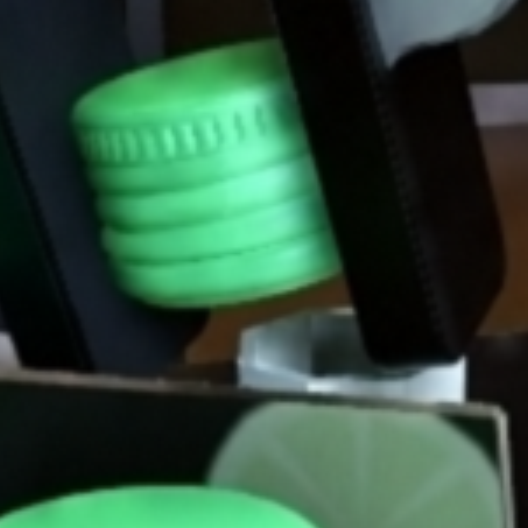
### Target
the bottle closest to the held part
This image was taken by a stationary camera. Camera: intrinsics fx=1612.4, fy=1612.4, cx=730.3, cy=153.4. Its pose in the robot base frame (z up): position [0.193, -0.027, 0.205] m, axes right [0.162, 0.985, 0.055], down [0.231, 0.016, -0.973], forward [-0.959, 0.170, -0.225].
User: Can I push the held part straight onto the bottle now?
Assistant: Not yet. Swing the held part's top 13° right, pivoting on its leading end. Move the held part 6.7 mm right. Then slide it straight on.
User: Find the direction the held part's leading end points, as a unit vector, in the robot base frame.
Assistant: [-0.01, 0.23, -0.97]
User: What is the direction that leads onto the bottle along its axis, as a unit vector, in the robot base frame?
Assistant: [0.00, 0.00, -1.00]
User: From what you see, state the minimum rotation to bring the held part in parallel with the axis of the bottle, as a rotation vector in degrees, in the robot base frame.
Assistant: [-13, -1, 0]
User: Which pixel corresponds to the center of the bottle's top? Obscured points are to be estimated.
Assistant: (350, 343)
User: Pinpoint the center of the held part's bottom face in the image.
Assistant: (271, 256)
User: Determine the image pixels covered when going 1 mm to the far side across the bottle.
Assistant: 3.8
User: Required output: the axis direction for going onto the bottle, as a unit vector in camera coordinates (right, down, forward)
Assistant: [-0.06, 0.97, 0.23]
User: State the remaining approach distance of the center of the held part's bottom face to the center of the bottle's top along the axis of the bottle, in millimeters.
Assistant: 8.4 mm
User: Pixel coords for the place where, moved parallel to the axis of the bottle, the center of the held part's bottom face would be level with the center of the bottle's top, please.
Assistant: (272, 346)
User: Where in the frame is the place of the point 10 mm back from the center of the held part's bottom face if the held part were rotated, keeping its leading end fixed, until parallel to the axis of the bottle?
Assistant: (270, 144)
